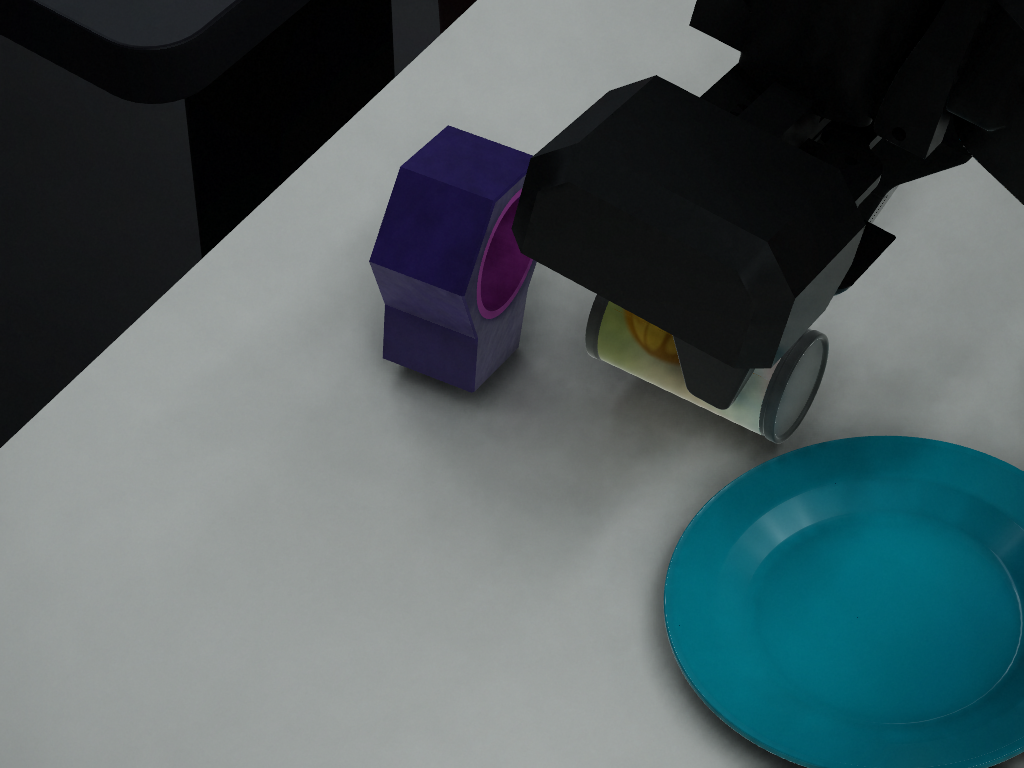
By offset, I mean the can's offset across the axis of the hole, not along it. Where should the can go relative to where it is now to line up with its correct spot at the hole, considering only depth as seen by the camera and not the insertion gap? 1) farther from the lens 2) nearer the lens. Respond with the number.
2

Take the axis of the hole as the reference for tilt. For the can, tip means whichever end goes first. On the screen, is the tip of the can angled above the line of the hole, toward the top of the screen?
Yes

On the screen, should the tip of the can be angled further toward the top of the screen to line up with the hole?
No

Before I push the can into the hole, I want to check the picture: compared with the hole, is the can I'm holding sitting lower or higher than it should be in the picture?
lower

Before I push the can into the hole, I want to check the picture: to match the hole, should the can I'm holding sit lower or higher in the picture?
higher

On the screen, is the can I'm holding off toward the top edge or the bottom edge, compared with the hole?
bottom
